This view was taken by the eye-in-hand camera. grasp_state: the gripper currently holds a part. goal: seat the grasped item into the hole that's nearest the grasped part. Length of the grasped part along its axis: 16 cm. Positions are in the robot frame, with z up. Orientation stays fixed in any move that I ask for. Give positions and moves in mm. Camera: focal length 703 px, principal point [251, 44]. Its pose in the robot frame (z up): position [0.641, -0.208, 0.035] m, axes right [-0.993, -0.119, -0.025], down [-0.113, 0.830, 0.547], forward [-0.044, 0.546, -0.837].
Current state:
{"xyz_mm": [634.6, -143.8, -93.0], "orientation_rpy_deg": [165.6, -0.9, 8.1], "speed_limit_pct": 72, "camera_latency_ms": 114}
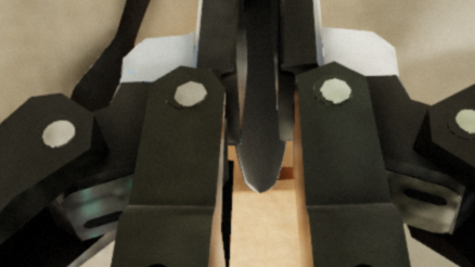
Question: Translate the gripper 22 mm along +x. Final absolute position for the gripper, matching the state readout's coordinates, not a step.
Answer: [656.6, -143.8, -93.0]
